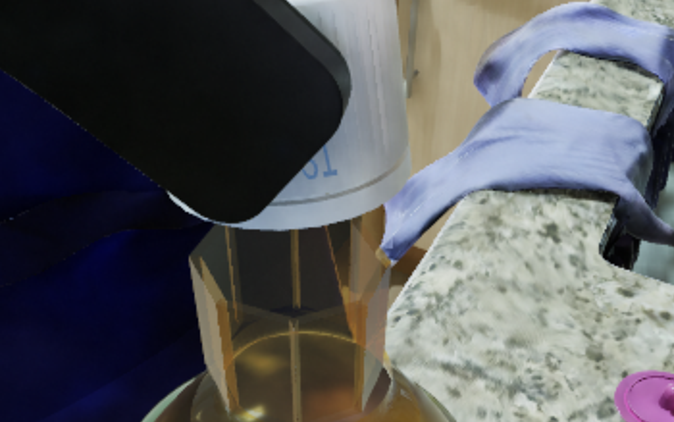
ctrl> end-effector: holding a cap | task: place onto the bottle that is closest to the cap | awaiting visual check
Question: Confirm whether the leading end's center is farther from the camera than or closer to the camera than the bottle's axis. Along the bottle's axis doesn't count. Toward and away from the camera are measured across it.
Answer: farther

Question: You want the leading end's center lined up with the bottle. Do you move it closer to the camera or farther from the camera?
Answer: closer

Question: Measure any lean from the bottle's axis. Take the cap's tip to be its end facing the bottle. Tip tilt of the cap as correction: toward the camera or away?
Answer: As correction, the tip should be tilted 8° away from the camera.

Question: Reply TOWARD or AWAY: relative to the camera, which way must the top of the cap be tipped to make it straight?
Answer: TOWARD

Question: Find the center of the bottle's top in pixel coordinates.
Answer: (293, 258)

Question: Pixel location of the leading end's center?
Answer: (291, 167)

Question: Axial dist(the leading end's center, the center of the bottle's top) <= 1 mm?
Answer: no

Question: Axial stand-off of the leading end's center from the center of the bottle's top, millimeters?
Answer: 13 mm

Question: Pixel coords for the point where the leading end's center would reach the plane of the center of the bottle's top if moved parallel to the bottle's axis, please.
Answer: (294, 248)

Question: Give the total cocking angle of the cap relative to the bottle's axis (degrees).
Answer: 11
